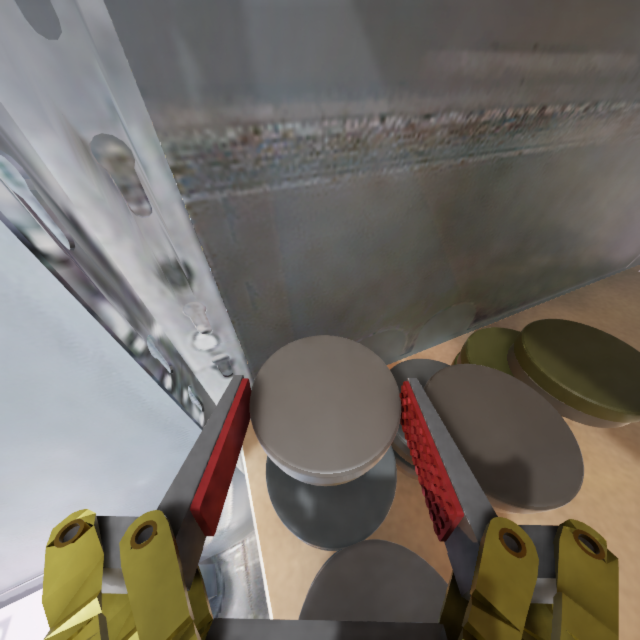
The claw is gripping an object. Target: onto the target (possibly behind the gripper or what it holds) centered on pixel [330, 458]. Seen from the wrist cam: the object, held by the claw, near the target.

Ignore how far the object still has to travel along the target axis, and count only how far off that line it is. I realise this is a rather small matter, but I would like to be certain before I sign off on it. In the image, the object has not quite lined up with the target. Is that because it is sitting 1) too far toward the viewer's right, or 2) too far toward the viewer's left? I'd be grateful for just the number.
2

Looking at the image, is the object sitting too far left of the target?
Yes

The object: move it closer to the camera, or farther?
Closer

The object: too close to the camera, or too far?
Too far

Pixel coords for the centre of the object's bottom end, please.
[324, 410]

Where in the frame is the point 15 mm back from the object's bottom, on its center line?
[324, 398]

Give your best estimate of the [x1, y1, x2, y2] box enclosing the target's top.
[265, 398, 396, 546]

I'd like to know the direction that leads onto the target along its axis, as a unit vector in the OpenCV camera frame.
[0.02, 0.71, 0.70]

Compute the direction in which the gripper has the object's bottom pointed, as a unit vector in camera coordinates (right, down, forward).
[0.00, 0.71, 0.70]

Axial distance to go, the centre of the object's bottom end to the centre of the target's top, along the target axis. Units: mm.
22 mm

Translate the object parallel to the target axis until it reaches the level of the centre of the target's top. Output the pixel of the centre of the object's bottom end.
[324, 425]

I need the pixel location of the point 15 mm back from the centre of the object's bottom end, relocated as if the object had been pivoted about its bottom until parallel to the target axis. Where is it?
[324, 398]
